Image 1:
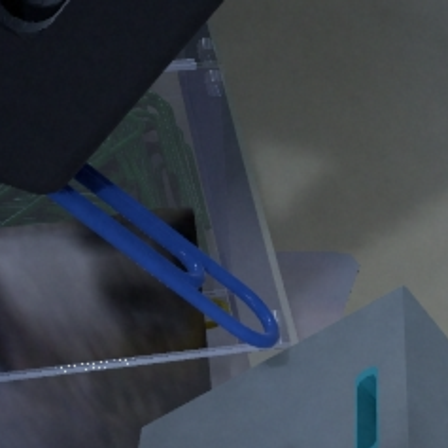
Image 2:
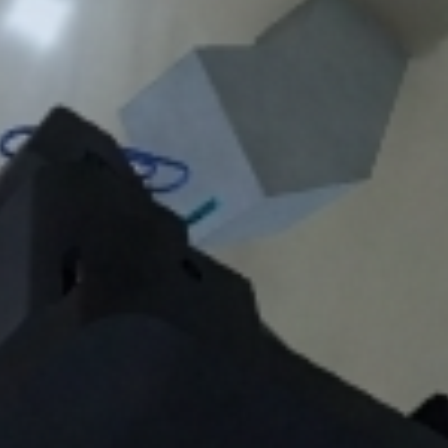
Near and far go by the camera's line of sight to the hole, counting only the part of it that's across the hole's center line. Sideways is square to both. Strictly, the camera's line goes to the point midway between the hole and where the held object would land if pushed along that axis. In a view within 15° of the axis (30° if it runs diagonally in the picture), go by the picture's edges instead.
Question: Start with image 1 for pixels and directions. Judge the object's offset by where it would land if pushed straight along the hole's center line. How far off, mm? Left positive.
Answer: 1.7 mm

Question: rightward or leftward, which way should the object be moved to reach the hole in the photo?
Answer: rightward

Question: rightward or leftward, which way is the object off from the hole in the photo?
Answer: leftward

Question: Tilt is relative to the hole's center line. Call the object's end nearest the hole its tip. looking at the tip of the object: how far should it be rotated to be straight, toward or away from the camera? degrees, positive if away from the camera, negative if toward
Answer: +12°

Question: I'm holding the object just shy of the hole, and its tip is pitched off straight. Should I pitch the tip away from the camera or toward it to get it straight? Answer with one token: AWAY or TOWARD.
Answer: AWAY

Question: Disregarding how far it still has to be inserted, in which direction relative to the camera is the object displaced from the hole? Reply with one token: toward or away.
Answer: away

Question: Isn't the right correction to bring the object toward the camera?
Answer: Yes

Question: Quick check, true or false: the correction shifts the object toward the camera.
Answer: True

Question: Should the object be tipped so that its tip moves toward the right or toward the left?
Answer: Its tip should move toward the left.

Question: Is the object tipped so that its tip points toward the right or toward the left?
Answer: Its tip points toward the right.

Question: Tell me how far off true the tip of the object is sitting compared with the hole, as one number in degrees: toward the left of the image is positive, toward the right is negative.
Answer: -10°
